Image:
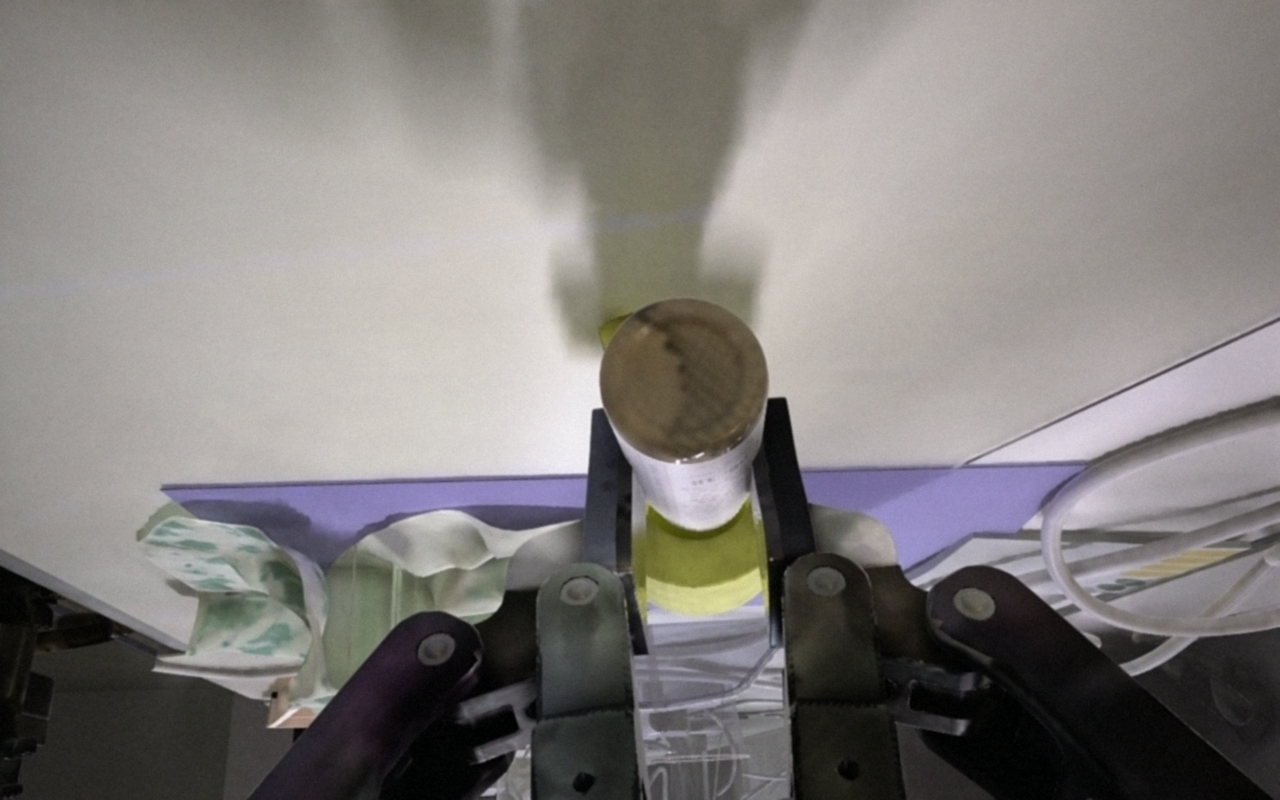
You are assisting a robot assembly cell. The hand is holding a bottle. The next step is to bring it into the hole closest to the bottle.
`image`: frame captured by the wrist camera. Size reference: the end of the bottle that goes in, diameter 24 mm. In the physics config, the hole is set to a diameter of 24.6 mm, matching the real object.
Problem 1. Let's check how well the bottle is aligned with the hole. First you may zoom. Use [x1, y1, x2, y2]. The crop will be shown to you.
[530, 220, 950, 640]
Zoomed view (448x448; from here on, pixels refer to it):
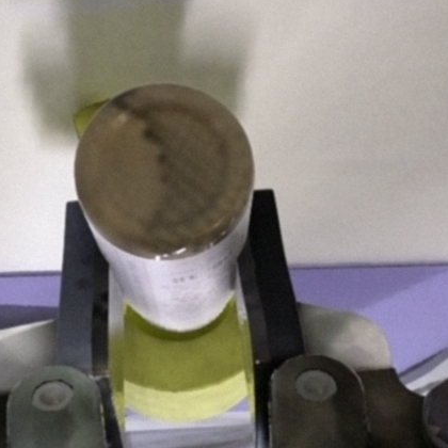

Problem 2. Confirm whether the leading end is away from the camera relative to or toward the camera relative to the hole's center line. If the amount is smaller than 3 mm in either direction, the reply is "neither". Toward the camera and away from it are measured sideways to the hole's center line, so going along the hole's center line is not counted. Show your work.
Leading end at (179, 279), hole at (175, 280)
Gap along the axis ≈ 1.2 mm
Pushed straight in, it lands at (179, 281)
Its miss has a component of 1.5 px toward the camera
Scale that way ≈ 4.87 px/mm
Offset = 1.5 / 4.87 = 0.3 mm
Final answer: neither

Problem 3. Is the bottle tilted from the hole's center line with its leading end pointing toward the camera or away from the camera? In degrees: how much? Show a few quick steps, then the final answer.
Leading end at (179, 279)
50 mm back along its center line: (171, 213)
If it were straight, that would be at (173, 185)
The difference has a component of 26.8 px toward the camera
At about 6.12 px/mm, that's 26.8 / 6.12 = 4.4 mm
Its back end leans asin(4.4 / 50) = 5° that way, so its leading end points away from the camera
Final answer: 5 degrees away

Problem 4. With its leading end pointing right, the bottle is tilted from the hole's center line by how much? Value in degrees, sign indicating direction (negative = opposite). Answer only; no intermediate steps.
+1

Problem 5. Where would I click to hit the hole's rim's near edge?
(179, 341)

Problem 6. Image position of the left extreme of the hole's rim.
(113, 284)

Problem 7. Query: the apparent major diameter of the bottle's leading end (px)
106

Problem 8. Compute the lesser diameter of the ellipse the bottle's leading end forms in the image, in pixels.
104

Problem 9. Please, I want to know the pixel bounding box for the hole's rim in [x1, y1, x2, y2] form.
[114, 221, 237, 341]

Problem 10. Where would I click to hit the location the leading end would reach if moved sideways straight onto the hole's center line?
(175, 278)
